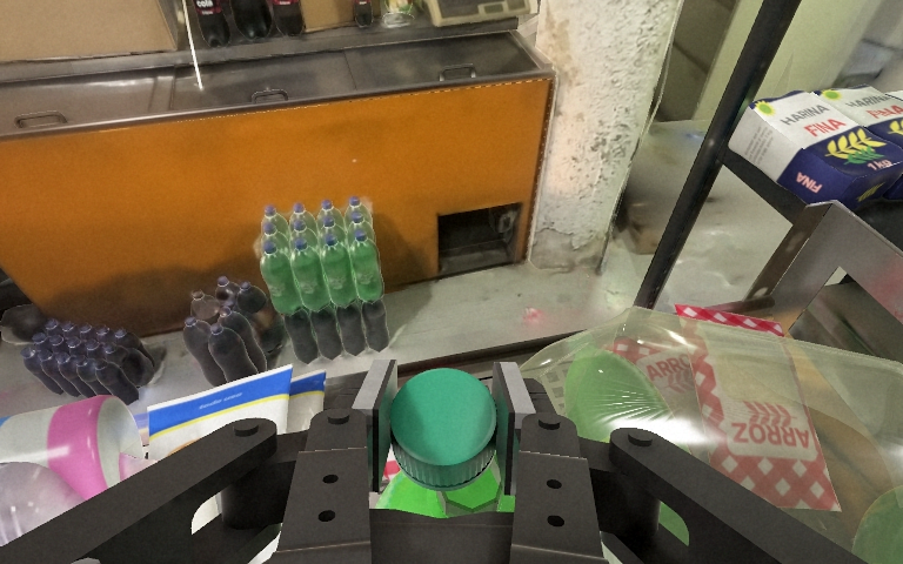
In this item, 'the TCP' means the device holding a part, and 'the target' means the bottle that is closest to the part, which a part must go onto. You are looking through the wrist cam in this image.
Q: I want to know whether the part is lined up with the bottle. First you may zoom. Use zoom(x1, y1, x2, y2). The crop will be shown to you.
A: zoom(320, 294, 590, 564)
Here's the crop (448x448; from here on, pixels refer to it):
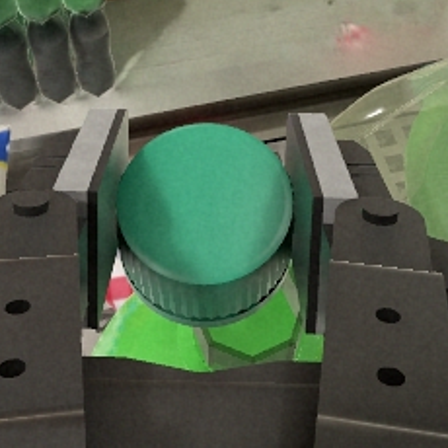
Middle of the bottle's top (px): (250, 300)
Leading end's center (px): (206, 240)
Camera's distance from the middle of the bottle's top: 19.2 cm
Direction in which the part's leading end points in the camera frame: [0.01, 0.68, 0.73]
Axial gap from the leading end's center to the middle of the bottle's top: 37.2 mm
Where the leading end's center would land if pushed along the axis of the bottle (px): (207, 321)
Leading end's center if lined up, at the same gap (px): (256, 217)
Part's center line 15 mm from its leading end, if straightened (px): (205, 198)
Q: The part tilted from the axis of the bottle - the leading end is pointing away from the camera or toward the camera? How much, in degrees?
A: Away, 1.4°
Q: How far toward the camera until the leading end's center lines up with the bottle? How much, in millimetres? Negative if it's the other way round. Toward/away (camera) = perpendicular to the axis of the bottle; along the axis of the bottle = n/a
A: -5.0
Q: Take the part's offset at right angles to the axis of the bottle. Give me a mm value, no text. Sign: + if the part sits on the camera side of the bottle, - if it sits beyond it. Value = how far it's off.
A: 5.0
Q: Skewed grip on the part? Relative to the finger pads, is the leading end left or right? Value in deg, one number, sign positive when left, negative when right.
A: -1.7
